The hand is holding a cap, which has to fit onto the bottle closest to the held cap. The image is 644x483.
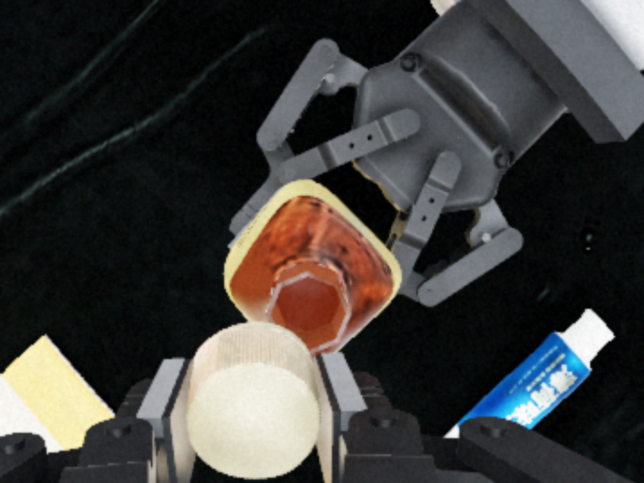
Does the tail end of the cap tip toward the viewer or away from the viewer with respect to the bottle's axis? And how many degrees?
4° away
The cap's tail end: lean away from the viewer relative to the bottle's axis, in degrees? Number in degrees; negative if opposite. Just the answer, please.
4
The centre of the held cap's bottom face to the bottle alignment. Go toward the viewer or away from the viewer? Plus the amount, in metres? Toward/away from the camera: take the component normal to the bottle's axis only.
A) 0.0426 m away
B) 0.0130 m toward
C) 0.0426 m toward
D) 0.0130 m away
B
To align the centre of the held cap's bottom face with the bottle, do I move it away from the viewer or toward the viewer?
Toward
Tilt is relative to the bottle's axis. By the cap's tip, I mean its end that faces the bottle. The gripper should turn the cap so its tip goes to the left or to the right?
So the tip goes to the right.
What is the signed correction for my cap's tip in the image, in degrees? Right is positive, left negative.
6°
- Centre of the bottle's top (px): (308, 313)
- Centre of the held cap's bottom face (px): (253, 376)
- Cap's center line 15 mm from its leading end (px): (252, 403)
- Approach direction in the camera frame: [0.06, -0.30, 0.95]
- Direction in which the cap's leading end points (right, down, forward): [-0.03, -0.38, 0.93]
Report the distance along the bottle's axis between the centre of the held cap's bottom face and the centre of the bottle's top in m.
Can't tell exactly when looking along the axis: roughly 0.0150 to 0.0320 m. A side view would settle it.
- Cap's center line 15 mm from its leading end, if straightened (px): (247, 397)
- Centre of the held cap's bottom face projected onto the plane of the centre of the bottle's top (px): (260, 349)
